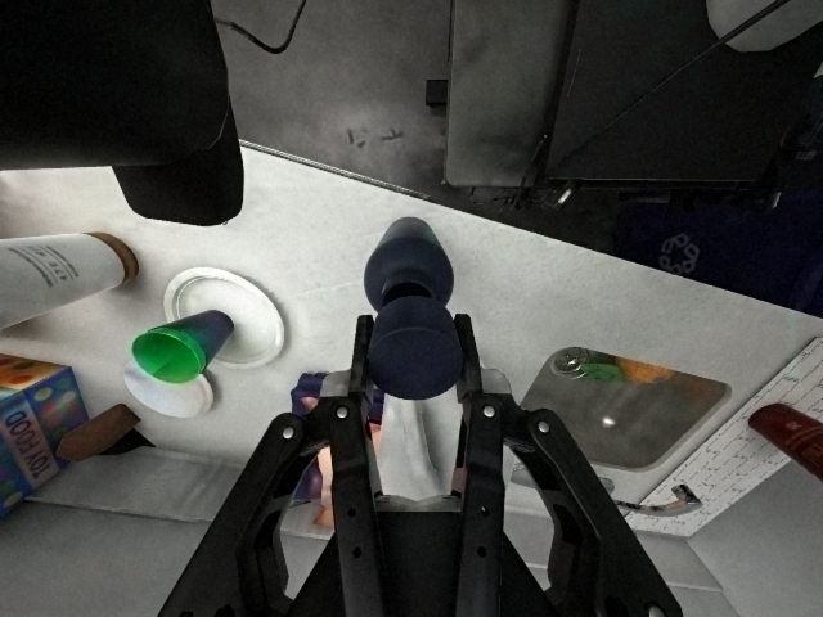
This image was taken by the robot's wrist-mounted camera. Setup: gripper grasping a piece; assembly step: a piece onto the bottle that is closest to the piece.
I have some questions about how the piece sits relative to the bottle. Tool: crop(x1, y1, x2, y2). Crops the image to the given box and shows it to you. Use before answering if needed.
crop(320, 240, 460, 380)
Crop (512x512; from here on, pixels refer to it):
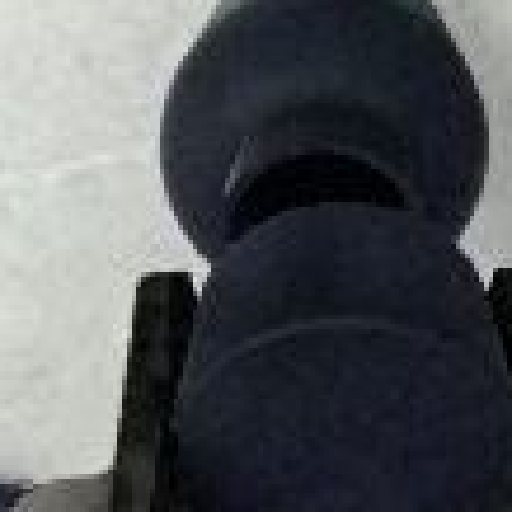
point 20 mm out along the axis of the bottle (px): (320, 295)
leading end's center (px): (343, 329)
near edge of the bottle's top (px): (321, 139)
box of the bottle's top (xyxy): [216, 139, 428, 333]
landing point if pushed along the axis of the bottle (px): (341, 244)
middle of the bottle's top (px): (321, 241)
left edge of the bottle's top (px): (215, 241)
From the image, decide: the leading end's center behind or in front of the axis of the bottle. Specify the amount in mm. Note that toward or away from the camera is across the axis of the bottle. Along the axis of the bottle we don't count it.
behind, 1 mm
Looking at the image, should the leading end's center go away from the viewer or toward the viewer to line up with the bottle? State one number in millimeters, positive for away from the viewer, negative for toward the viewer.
-1
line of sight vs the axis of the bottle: 24.3°
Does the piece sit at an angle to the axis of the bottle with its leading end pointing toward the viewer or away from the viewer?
toward
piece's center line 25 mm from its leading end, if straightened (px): (346, 433)
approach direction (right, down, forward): [0.00, -0.42, 0.91]
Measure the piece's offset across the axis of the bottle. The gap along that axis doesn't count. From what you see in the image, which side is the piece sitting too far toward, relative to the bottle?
The right
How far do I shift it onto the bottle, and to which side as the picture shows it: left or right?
3 mm to the left
